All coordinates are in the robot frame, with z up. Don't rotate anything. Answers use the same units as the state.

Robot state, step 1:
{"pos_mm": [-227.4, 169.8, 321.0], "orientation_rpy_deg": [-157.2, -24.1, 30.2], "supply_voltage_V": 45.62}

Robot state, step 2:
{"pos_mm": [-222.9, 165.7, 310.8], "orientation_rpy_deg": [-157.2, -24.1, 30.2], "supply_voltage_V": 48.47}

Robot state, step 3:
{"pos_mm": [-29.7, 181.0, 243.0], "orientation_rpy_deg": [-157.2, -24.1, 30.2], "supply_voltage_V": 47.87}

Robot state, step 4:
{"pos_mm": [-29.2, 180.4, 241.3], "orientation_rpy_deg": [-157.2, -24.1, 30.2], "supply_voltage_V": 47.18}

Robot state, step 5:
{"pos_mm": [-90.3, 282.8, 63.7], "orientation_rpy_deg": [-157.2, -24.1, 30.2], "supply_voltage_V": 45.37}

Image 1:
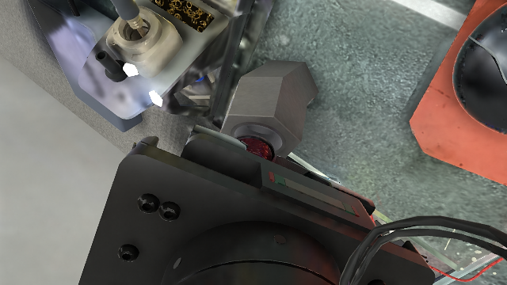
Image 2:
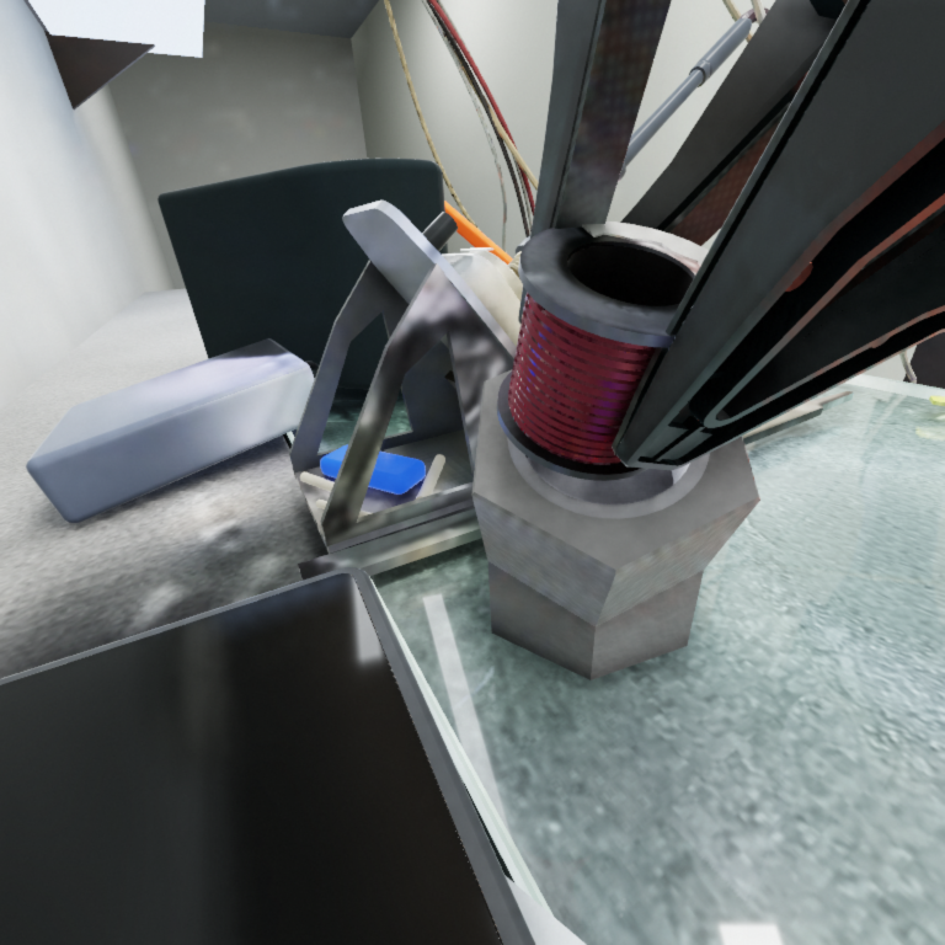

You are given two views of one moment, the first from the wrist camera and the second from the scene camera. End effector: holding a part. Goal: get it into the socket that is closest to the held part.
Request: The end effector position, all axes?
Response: [-90.3, 282.8, 63.7]
